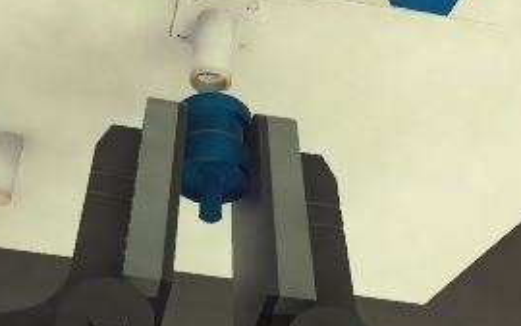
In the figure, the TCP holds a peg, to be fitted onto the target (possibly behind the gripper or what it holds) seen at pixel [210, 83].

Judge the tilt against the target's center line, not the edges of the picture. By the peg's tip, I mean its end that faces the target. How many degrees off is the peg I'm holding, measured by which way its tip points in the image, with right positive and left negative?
-2°

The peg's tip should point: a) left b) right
b

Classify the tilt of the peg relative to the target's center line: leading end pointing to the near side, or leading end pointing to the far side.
far side

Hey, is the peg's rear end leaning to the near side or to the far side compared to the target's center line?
near side

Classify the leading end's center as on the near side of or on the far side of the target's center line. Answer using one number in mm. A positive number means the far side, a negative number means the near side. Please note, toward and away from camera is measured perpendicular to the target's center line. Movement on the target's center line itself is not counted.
-4.7

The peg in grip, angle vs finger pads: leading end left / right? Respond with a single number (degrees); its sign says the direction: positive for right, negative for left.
-1
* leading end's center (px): [212, 115]
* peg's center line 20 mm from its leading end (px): [209, 208]
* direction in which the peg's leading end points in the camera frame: [0.04, -0.70, 0.71]
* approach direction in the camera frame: [0.07, -0.80, 0.59]
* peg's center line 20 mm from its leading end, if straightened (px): [205, 218]
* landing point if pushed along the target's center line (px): [215, 70]
